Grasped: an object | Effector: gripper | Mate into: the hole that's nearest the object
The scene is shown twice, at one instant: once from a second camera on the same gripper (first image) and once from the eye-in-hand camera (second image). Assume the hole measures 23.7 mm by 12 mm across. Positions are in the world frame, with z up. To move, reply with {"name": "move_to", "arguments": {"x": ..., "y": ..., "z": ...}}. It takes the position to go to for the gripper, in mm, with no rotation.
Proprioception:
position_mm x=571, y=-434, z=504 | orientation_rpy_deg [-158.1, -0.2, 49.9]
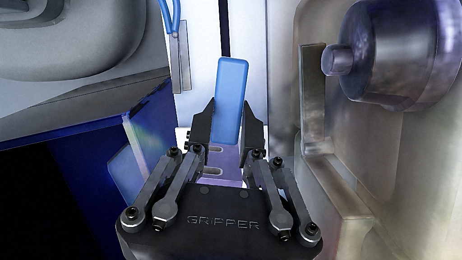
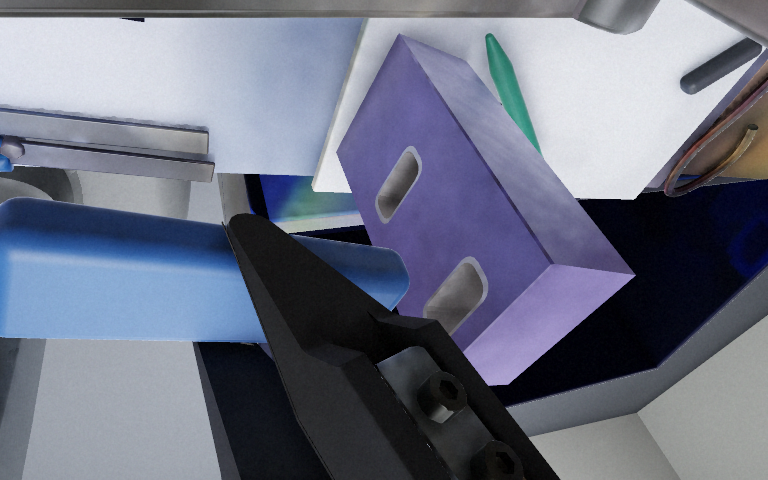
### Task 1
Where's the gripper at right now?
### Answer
x=571, y=-434, z=504
